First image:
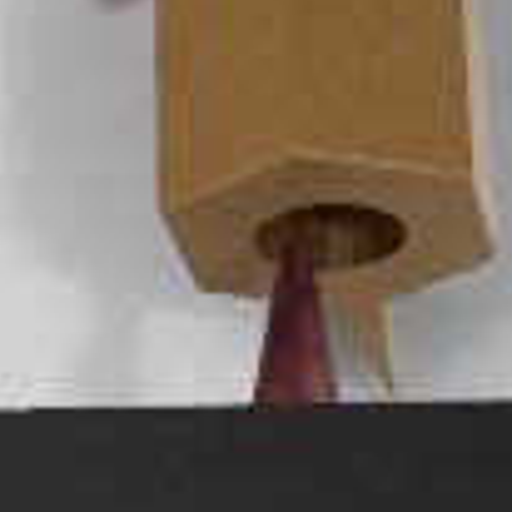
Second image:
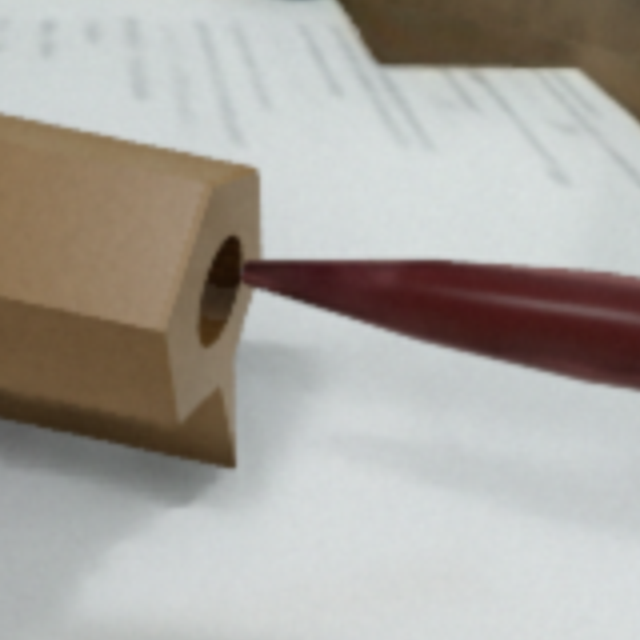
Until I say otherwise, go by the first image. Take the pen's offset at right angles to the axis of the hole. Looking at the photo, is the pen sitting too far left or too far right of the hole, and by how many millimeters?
Too far left, 2 mm
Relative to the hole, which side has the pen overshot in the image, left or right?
Left
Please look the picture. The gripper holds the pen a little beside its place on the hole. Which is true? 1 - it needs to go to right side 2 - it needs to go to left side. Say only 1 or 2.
1
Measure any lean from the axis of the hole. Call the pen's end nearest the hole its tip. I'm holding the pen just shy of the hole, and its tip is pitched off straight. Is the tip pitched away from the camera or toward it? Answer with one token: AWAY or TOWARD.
AWAY
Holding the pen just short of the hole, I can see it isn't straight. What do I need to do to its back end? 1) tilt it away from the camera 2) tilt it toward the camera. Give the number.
1
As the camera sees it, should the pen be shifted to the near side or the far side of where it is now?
the far side
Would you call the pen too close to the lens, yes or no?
Yes
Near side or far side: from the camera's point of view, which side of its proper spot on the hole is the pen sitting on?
Near side
